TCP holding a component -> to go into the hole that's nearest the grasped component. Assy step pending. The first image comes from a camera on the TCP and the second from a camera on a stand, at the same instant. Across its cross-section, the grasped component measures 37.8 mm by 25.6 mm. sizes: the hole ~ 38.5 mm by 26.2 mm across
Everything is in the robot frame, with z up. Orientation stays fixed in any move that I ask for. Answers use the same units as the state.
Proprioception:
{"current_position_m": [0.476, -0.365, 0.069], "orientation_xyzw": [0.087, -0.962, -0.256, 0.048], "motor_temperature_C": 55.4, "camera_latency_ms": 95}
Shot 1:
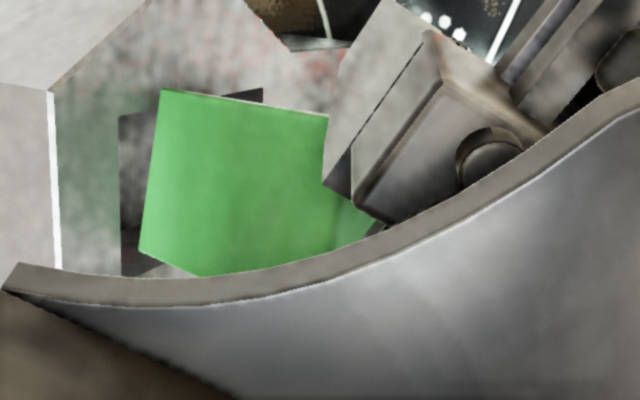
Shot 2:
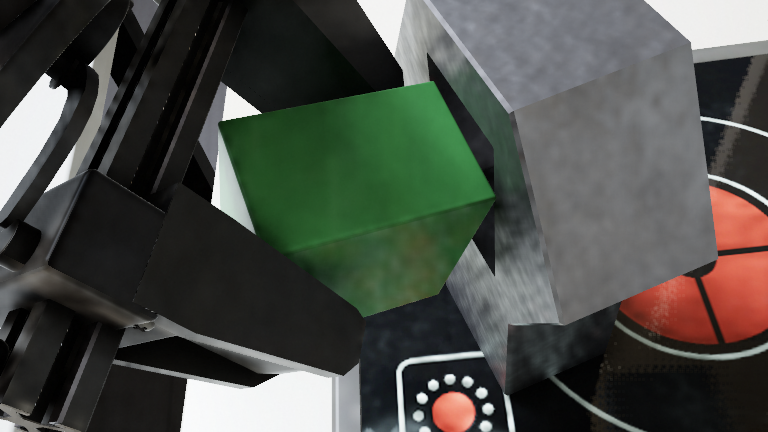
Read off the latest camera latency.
95 ms
